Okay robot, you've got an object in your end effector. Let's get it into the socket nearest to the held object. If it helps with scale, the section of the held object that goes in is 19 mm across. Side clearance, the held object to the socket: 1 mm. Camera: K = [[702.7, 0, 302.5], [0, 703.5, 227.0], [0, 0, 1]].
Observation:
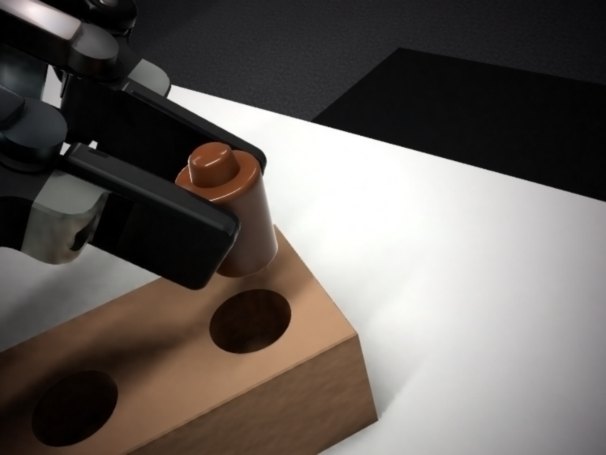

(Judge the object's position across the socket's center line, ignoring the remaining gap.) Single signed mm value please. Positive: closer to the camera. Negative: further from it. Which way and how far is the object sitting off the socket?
-6
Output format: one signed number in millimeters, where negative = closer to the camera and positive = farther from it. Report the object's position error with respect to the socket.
6
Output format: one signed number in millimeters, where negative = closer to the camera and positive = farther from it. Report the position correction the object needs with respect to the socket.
-6
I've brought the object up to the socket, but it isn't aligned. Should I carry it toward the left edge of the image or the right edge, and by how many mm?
The left edge, 4 mm
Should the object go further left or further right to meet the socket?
left
